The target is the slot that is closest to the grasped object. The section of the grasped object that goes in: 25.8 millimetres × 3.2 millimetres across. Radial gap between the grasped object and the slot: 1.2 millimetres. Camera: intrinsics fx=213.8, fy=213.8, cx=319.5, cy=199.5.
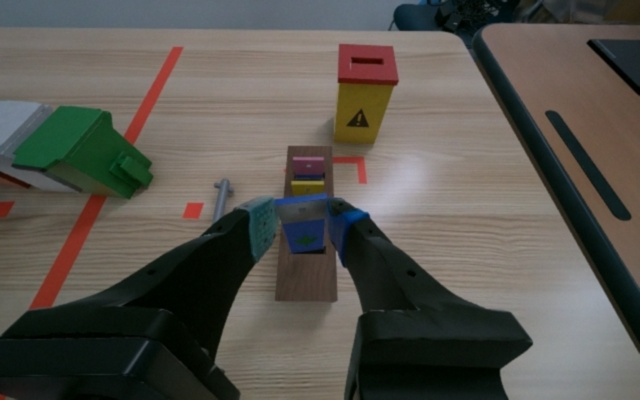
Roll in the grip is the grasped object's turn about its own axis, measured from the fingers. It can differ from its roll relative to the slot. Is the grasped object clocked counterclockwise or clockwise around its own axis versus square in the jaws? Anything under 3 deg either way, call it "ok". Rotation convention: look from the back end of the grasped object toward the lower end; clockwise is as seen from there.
counterclockwise
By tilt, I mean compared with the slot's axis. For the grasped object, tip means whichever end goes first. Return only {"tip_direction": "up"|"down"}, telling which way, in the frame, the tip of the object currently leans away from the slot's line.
{"tip_direction": "down"}
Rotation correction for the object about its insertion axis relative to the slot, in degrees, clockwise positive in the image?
+8
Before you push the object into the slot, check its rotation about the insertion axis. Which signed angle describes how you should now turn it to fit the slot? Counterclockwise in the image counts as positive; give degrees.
-8°
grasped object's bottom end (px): (307, 249)
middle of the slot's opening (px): (307, 250)
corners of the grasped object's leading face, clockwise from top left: (290, 249), (322, 245), (323, 248), (291, 253)
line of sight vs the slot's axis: 14 deg
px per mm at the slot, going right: 1.2
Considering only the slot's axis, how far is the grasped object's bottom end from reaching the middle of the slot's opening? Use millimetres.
Hard to tell from nearly end-on: about 0 to 9 mm. A side view would help.
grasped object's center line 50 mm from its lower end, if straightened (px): (303, 228)
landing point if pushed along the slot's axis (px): (307, 250)
